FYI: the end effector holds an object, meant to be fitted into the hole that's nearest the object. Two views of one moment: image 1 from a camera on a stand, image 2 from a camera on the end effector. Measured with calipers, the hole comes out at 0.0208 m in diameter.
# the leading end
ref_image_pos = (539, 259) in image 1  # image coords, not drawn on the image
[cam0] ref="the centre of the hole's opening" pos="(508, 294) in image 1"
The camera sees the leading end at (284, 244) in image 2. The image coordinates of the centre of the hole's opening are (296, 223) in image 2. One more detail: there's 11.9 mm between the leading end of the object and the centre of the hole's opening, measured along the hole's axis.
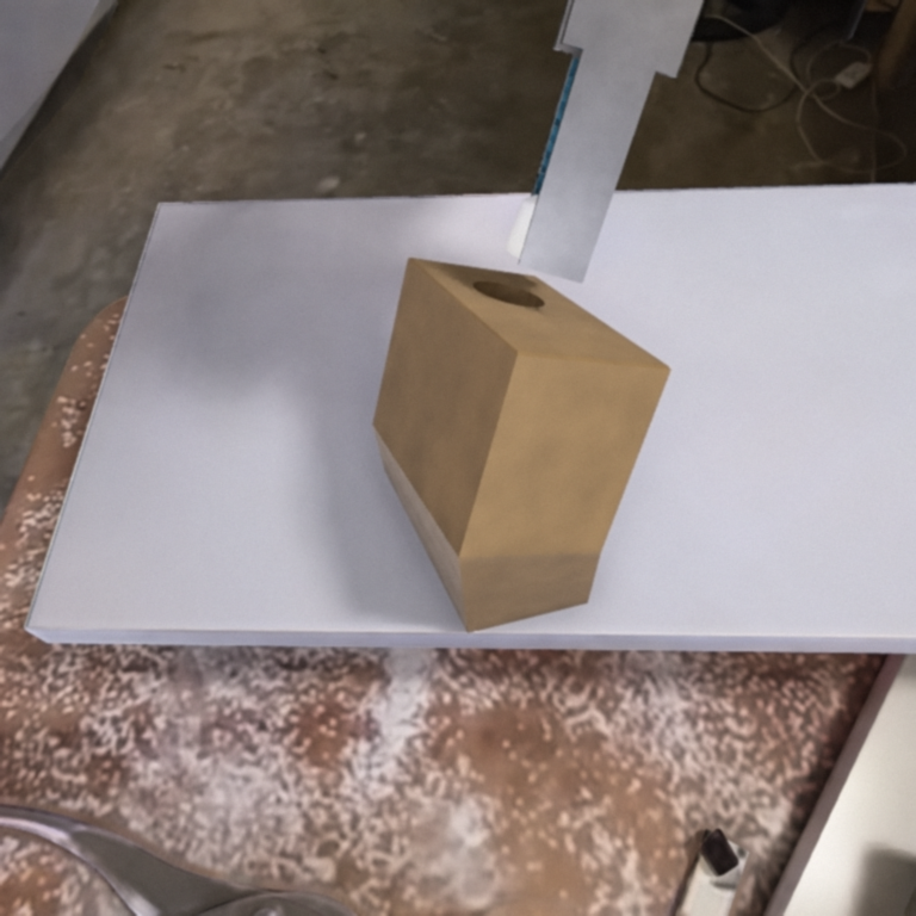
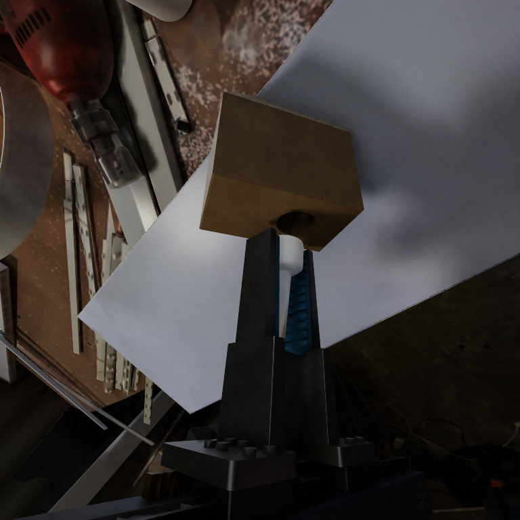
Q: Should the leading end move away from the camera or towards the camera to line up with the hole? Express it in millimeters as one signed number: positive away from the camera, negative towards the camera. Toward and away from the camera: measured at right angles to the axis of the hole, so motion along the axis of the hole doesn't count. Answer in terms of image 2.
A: 0
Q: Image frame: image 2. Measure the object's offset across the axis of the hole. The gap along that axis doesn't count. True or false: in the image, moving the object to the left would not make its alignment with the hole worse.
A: False
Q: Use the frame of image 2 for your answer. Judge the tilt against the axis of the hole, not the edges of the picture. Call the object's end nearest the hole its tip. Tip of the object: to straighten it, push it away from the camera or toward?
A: Away
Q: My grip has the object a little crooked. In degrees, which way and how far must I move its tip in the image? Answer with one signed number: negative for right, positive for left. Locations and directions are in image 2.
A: 3°
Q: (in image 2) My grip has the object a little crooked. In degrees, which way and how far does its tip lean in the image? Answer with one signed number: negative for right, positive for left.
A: -3°
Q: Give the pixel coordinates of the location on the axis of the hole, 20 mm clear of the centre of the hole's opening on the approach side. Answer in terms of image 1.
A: (528, 222)
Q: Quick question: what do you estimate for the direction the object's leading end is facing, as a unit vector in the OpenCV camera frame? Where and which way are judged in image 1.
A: [-0.31, 0.85, 0.43]
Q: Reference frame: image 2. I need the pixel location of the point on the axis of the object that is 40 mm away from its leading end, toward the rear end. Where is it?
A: (280, 323)
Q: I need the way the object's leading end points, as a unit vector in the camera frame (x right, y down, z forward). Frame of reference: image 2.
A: [0.08, -0.91, 0.41]
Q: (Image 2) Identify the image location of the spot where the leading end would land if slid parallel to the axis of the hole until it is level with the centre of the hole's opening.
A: (283, 224)
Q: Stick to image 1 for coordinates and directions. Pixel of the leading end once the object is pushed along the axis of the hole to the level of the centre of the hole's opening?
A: (526, 302)
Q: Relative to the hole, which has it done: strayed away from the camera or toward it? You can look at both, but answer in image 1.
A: toward
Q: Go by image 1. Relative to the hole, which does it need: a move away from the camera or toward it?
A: away
